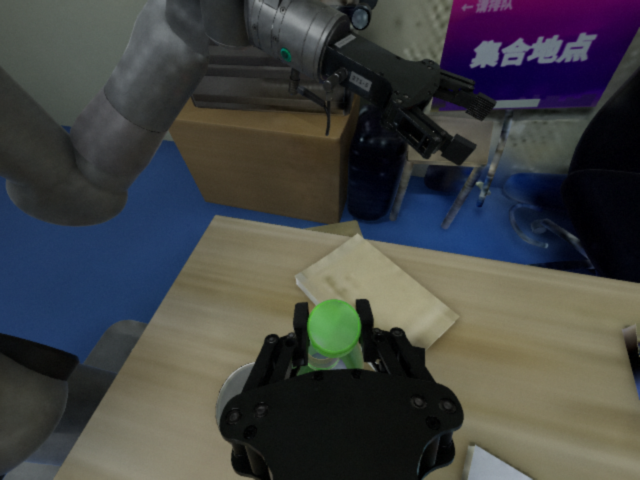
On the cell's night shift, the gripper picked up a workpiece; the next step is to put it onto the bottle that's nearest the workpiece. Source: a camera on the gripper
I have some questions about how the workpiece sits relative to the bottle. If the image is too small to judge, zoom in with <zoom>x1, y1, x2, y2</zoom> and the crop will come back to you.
<zoom>280, 280, 390, 390</zoom>
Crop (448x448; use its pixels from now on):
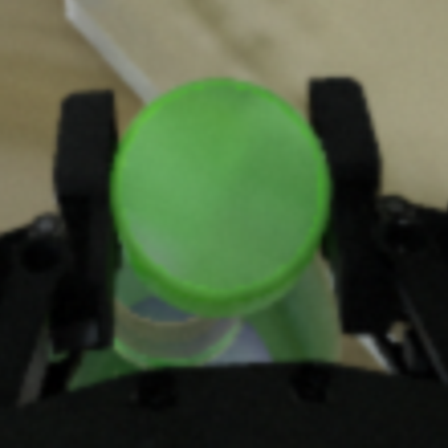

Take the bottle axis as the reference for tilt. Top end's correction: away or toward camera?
away

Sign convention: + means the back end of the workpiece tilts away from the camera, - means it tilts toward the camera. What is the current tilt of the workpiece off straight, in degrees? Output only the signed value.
-8

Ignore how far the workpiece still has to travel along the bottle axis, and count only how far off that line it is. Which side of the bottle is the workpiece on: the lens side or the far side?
the far side

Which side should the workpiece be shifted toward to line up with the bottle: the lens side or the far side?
the lens side
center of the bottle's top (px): (168, 247)
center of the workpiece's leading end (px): (218, 207)
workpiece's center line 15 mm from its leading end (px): (217, 186)
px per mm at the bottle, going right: 6.5
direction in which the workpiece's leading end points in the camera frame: [0.05, 0.47, 0.88]
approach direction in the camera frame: [0.04, 0.60, 0.80]
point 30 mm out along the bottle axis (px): (160, 176)
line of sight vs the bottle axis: 17°
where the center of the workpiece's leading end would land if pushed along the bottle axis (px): (218, 231)
